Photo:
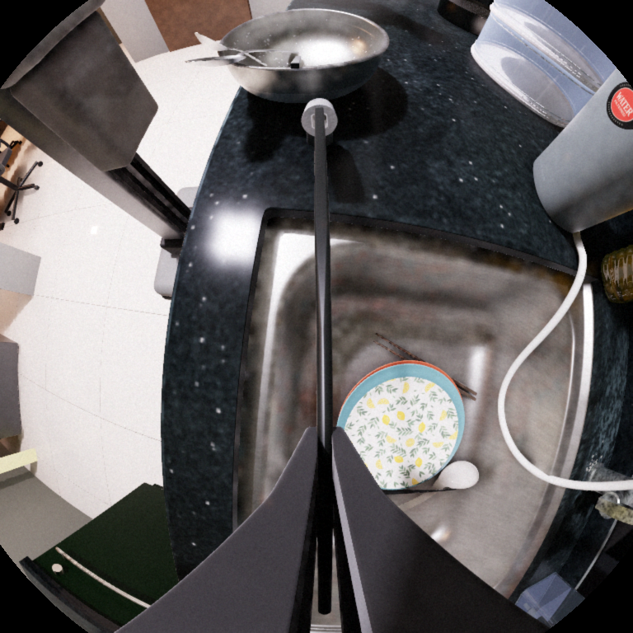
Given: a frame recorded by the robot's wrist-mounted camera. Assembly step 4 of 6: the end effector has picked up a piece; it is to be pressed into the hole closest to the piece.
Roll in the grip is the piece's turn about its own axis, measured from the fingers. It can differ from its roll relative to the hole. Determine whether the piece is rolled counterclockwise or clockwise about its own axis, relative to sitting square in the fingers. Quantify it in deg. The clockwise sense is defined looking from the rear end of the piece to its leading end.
Unclear from this view: somewhere between 24 degrees clockwise and 8 degrees counterclockwise. I'd look again from closer, or from another side.
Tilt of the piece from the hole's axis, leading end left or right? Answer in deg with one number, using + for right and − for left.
-1
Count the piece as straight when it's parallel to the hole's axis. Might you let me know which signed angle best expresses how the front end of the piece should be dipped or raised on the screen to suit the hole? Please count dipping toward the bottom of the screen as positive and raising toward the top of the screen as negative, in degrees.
+16°
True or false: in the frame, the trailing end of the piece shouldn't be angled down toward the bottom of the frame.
True
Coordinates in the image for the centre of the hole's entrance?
[319, 120]
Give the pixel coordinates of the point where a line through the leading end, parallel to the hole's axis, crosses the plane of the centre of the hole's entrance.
[319, 108]
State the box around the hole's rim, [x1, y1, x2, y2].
[311, 114, 327, 127]
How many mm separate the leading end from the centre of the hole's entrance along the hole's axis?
Unclear from nearly end-on: roughly 8 to 29 mm. A look from the side would settle it.
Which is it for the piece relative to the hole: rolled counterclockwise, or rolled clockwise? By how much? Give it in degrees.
Hard to tell from this view: probably between 12 degrees clockwise and 20 degrees counterclockwise. I'd look again from closer, or from another side.
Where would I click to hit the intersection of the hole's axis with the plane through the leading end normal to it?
[319, 124]
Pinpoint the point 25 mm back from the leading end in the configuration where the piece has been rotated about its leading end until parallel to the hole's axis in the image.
[319, 116]
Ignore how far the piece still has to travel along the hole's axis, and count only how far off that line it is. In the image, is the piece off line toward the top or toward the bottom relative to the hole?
Toward the top
